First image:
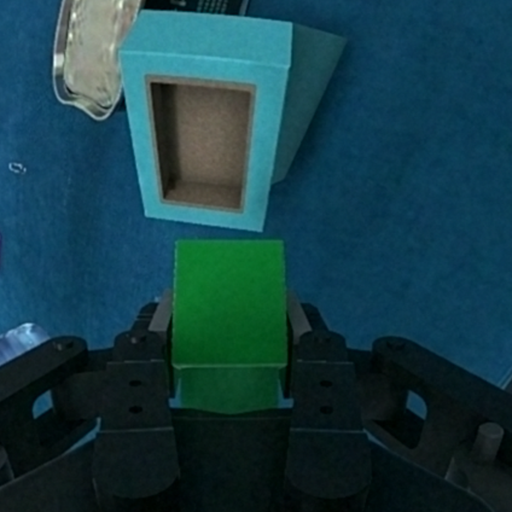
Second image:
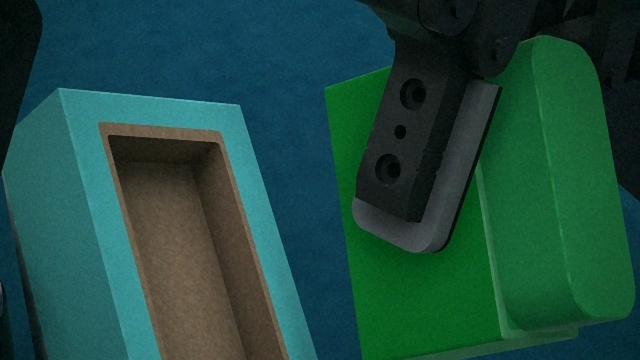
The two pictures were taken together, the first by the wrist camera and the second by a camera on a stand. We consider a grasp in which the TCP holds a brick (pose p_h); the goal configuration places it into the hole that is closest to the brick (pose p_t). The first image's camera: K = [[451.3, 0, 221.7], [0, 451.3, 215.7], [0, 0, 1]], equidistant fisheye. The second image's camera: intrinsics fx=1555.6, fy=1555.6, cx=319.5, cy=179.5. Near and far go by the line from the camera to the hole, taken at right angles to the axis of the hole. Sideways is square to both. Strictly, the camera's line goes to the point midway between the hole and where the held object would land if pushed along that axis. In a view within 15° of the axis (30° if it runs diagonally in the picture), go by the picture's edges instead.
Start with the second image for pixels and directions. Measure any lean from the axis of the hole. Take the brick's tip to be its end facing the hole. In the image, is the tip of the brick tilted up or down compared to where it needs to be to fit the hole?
up

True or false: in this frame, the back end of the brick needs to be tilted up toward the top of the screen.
True

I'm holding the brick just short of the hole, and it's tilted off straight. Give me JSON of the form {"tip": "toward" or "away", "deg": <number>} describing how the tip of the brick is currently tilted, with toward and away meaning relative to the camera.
{"tip": "toward", "deg": 2}

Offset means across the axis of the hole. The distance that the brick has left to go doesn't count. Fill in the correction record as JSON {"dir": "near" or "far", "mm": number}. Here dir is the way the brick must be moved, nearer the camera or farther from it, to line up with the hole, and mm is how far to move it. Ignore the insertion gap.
{"dir": "near", "mm": 11.1}

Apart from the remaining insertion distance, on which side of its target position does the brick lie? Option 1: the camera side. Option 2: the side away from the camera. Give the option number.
2

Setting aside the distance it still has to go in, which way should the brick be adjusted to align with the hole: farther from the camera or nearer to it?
Nearer

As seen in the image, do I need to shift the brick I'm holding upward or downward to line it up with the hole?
upward

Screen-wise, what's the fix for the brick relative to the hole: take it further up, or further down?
Take it further up on the screen.
